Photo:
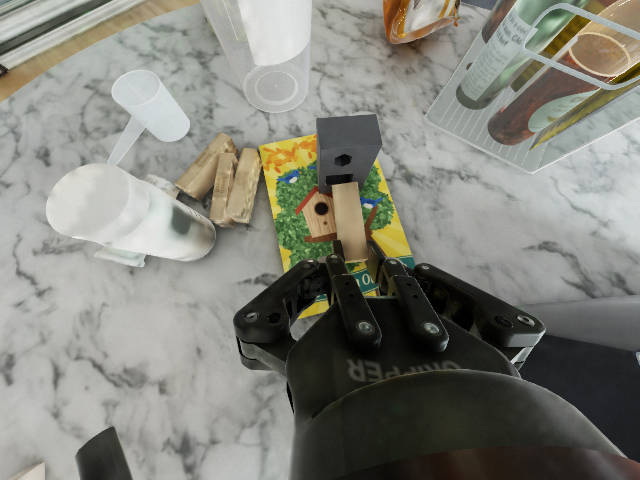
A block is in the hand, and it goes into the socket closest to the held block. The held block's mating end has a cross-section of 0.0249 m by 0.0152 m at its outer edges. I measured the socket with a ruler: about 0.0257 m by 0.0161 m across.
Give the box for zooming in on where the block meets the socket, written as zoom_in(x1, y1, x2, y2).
zoom_in(270, 140, 420, 290)
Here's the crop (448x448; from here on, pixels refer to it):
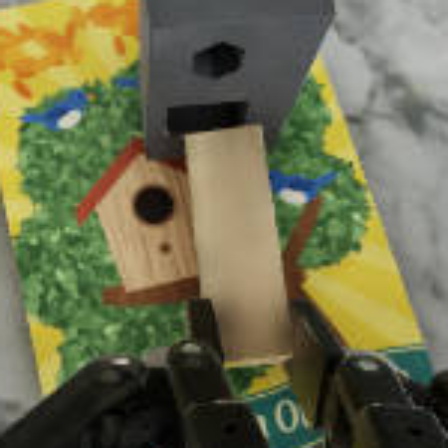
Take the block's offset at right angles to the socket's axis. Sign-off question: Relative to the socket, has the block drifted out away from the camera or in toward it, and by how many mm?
Out away from the camera, 8.5 mm
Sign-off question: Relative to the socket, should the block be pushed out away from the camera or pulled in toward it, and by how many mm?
In toward the camera, 8.5 mm
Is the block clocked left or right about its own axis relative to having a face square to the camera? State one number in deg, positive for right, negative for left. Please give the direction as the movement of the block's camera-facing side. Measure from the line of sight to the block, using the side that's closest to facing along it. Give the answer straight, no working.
+4
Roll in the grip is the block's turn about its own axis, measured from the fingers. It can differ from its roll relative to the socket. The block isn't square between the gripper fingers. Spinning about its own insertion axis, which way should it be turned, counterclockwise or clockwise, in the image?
clockwise
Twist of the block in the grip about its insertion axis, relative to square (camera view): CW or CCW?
CCW
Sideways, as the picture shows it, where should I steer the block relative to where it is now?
Further left
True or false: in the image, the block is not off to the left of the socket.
True
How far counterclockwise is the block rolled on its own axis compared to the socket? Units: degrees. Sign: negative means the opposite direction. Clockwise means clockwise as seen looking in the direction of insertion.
+8
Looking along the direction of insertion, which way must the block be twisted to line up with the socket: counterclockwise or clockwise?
clockwise
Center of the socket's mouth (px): (206, 117)
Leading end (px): (222, 140)
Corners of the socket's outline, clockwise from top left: (167, 107), (250, 100), (241, 127), (165, 134)
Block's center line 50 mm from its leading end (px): (242, 284)
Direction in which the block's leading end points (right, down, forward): [-0.09, -0.96, 0.26]
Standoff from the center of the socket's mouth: 4.3 mm
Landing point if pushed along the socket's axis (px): (220, 128)
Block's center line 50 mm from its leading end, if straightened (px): (243, 284)
